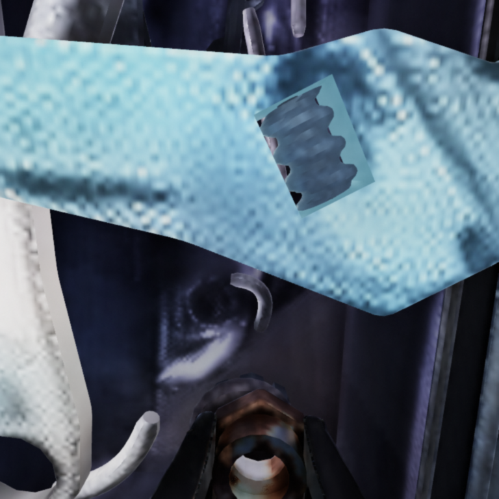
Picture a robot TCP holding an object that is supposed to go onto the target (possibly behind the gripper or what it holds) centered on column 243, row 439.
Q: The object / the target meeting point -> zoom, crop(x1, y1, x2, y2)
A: crop(140, 239, 400, 499)
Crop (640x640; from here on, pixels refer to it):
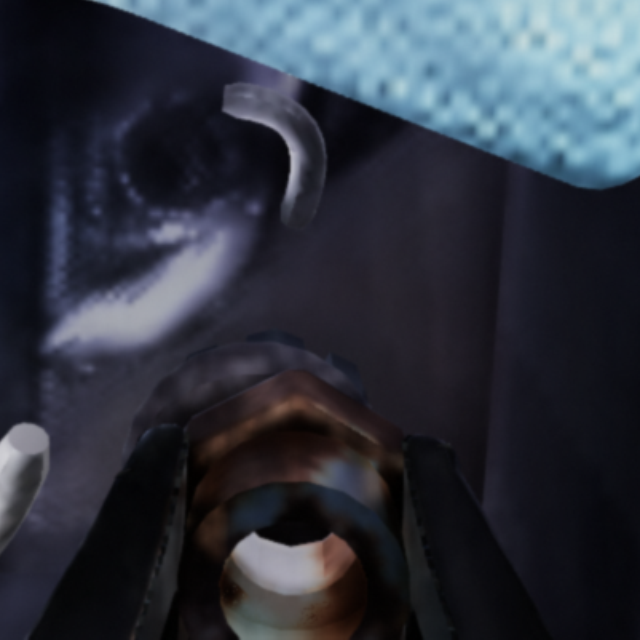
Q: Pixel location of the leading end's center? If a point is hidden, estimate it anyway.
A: (293, 482)
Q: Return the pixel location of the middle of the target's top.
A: (254, 492)
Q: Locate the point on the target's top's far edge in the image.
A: (259, 600)
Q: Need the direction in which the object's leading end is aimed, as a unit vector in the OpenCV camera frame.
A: [0.03, -0.09, 1.00]
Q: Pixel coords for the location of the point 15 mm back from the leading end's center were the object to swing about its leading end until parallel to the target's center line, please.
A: (301, 600)
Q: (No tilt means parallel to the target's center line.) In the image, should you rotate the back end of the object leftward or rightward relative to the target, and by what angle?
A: Rightward, 3°
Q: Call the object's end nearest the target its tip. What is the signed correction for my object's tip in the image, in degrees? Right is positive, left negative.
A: -3°
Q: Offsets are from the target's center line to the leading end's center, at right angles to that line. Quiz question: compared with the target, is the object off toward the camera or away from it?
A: Toward it
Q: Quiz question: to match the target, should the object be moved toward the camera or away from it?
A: Away from it
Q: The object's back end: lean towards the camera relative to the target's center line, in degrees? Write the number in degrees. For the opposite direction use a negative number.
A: 7
